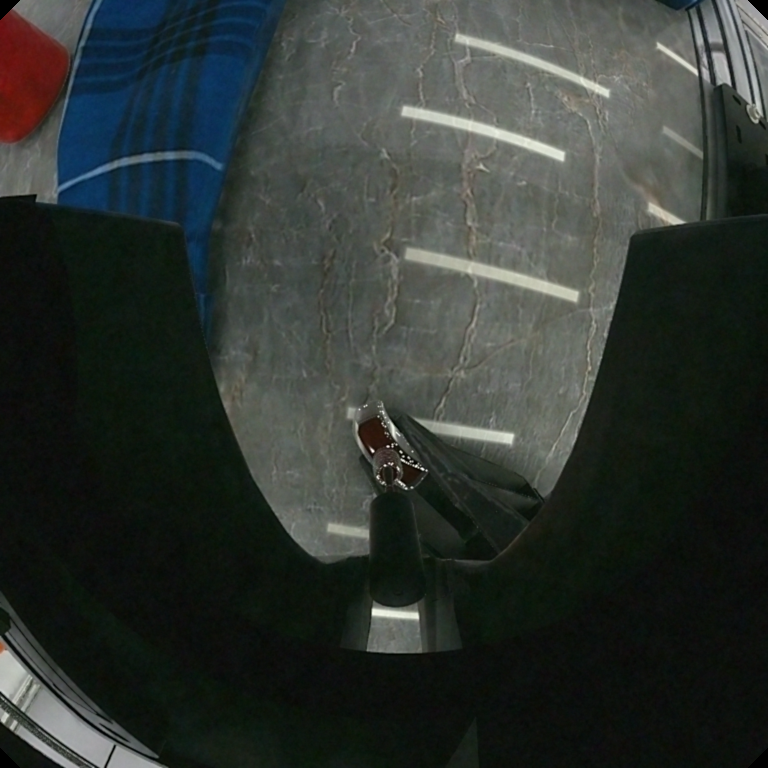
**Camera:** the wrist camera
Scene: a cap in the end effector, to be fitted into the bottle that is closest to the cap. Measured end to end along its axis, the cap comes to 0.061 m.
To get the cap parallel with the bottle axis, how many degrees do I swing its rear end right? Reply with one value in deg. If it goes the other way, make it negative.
-1
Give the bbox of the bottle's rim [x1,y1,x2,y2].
[379, 466, 397, 482]
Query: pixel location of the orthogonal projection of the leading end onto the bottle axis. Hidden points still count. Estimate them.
x=388, y=476
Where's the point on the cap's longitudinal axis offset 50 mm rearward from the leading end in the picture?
x=395, y=563
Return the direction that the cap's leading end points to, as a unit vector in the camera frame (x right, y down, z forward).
[-0.04, -0.34, 0.94]
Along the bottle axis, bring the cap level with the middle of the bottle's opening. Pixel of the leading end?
x=387, y=467
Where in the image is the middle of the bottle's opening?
x=388, y=474
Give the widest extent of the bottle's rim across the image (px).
18 px
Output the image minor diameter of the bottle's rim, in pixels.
16 px
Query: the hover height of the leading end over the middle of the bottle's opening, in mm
1.9 mm
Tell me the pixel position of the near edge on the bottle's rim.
x=387, y=466
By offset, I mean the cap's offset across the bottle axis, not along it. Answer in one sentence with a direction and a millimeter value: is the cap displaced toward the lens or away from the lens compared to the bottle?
It is displaced 3.2 mm toward the lens.
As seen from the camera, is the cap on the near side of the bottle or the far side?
near
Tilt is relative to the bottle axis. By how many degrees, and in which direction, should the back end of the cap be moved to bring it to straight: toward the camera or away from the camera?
5°, toward the camera
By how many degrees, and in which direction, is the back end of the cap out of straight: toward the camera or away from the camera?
5°, away from the camera
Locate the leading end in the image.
x=387, y=469
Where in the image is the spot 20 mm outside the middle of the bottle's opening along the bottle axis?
x=389, y=501
